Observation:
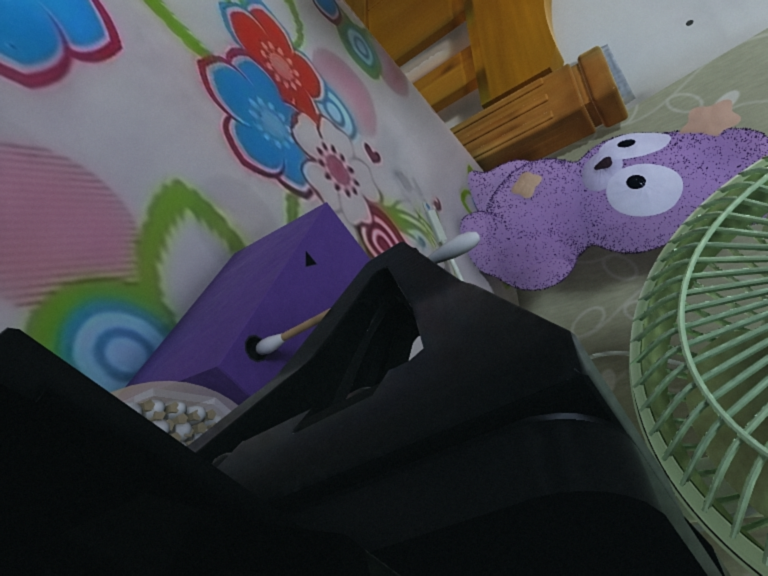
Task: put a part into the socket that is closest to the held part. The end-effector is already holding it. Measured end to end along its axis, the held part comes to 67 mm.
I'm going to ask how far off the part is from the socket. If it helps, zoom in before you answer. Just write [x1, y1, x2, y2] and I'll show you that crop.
[240, 280, 370, 410]
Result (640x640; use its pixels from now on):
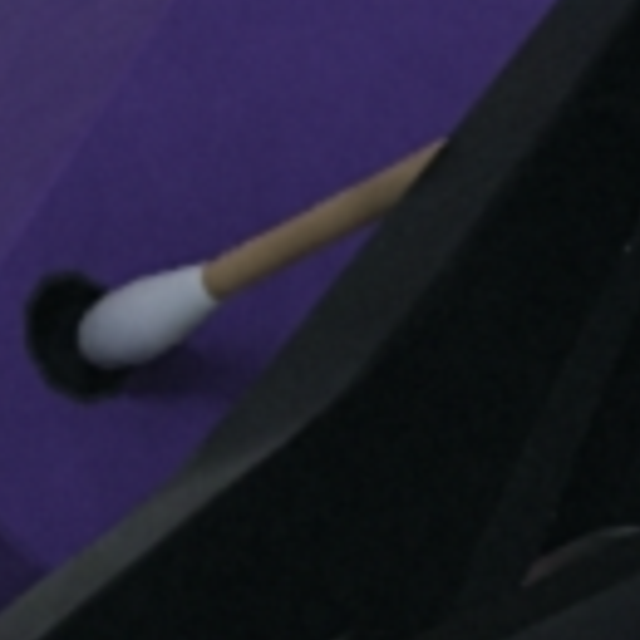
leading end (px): (86, 348)
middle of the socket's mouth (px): (79, 337)
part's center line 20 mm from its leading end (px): (361, 205)
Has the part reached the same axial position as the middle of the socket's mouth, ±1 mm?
yes
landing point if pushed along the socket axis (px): (80, 351)
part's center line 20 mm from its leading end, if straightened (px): (353, 245)
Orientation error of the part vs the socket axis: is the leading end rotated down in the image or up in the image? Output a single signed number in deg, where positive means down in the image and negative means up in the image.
5
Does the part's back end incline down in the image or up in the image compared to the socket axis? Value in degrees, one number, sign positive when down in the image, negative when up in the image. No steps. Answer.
-5
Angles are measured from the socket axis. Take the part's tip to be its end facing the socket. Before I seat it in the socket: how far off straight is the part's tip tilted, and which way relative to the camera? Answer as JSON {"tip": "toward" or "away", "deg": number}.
{"tip": "toward", "deg": 6}
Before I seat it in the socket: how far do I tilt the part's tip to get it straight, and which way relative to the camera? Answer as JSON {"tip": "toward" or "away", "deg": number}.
{"tip": "away", "deg": 6}
